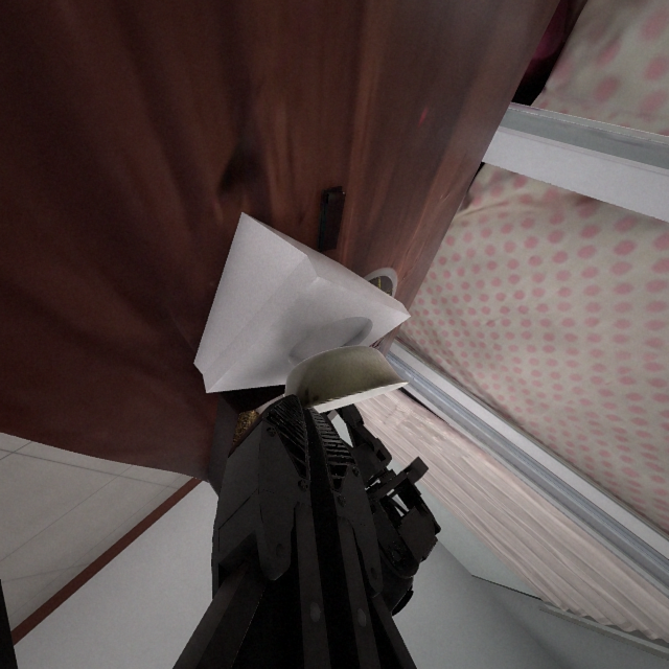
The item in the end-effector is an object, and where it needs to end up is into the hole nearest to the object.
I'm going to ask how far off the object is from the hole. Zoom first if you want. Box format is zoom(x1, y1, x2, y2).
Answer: zoom(230, 260, 420, 450)
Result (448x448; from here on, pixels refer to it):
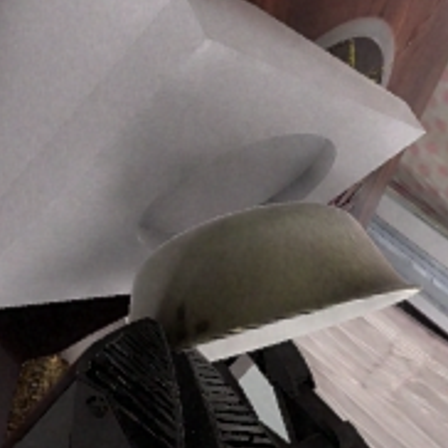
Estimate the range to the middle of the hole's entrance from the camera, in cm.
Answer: 22.2 cm
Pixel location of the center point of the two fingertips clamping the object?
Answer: (154, 334)
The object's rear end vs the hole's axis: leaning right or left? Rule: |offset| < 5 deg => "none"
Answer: Left
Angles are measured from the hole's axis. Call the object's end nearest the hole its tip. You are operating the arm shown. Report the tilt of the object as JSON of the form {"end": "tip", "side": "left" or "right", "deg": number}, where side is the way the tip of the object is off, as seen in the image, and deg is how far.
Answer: {"end": "tip", "side": "right", "deg": 8.7}
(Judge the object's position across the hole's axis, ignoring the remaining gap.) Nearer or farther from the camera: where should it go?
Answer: farther
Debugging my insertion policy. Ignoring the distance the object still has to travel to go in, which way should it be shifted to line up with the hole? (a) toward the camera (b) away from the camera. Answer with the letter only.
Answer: b
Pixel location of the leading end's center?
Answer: (238, 229)
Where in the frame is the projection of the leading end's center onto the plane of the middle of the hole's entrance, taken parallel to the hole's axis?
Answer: (223, 196)
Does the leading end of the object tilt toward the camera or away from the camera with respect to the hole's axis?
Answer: Toward
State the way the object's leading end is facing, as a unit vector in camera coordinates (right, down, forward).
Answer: [-0.27, -0.90, 0.34]
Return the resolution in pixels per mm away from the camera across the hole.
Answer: 0.9
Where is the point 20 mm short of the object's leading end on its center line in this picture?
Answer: (252, 280)
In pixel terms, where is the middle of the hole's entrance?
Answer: (239, 199)
